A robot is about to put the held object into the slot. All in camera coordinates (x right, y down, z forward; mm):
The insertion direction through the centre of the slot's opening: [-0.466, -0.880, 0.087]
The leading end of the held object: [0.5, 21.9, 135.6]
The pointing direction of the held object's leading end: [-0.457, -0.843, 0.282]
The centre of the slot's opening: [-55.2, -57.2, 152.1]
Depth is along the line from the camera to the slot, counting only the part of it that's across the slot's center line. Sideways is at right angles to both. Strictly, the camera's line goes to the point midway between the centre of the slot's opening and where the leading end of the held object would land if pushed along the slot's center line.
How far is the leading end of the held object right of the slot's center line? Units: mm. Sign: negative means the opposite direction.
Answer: +11.3
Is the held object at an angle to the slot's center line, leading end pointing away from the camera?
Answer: yes
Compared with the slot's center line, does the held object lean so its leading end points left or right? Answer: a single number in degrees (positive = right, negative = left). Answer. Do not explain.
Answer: +1
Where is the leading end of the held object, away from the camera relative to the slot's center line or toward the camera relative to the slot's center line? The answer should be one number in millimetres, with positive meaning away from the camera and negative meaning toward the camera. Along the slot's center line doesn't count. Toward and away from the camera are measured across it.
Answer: -9.5
